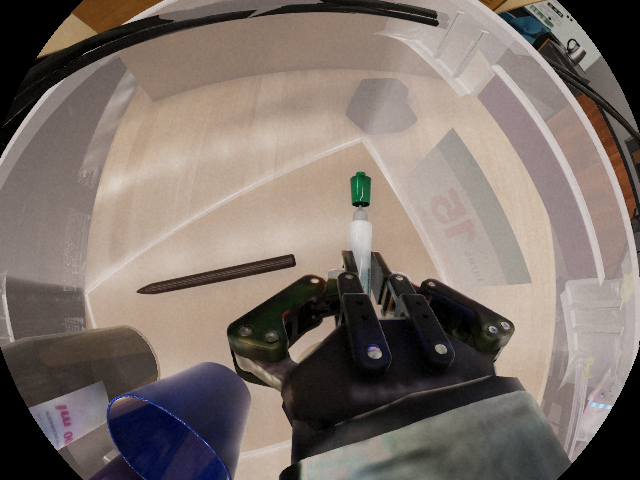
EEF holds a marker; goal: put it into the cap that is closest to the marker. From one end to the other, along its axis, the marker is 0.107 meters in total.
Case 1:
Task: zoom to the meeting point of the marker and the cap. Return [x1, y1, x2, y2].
[330, 180, 430, 280]
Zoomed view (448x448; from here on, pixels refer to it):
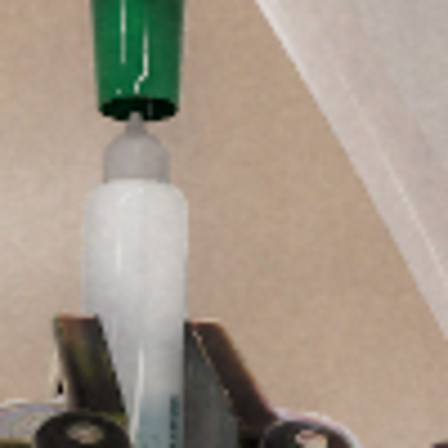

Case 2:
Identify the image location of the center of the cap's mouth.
[138, 109]

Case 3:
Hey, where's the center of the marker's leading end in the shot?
[135, 112]

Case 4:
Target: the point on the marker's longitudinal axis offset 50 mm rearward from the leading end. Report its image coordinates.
[132, 399]

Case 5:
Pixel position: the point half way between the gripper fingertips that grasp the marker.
[131, 369]

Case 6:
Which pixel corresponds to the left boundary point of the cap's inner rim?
[99, 109]

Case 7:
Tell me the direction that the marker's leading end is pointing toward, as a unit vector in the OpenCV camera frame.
[0.06, -0.97, 0.25]

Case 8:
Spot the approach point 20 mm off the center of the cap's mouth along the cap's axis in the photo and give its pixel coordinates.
[137, 219]

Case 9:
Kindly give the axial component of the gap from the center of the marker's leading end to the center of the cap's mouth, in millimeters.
1.3 mm

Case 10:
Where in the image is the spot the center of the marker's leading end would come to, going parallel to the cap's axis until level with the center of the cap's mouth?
[135, 105]

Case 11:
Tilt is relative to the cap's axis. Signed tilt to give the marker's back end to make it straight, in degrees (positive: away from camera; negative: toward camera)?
+4°

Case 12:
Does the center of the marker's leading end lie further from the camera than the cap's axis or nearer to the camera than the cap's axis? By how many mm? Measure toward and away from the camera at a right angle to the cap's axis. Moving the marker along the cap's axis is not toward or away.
Can't tell exactly from this view: somewhere between 6.0 mm nearer and 4.0 mm further. I'd look again from closer, or from another side.

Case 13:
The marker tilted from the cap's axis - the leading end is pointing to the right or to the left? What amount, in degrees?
0°
